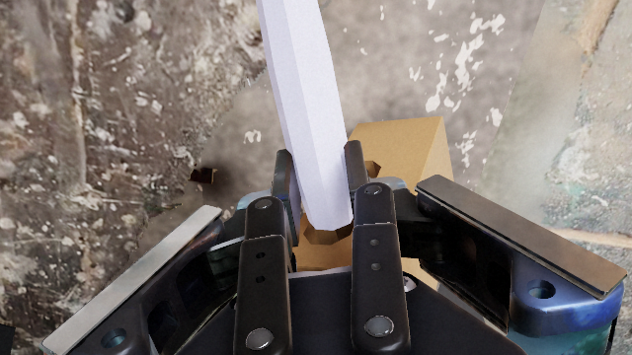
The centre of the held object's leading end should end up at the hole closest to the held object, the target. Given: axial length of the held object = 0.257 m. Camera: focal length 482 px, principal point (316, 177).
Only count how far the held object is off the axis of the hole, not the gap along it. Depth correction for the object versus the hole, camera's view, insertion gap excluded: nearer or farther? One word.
farther
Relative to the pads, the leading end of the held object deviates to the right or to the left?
Right
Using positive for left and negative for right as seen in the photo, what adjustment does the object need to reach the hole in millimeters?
+2.5 mm
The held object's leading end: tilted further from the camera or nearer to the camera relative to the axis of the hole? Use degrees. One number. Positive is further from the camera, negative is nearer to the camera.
-2
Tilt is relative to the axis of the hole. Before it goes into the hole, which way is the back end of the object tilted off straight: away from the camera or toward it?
The back end is tilted 2° away from the camera.
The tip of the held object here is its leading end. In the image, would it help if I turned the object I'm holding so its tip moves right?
Yes
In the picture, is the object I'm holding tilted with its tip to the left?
Yes
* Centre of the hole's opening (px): (329, 227)
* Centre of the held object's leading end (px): (332, 216)
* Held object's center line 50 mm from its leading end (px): (308, 105)
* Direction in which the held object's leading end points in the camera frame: [0.19, 0.86, 0.46]
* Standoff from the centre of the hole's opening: 11.4 mm
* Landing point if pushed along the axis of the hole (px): (339, 237)
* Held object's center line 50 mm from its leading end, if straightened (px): (295, 111)
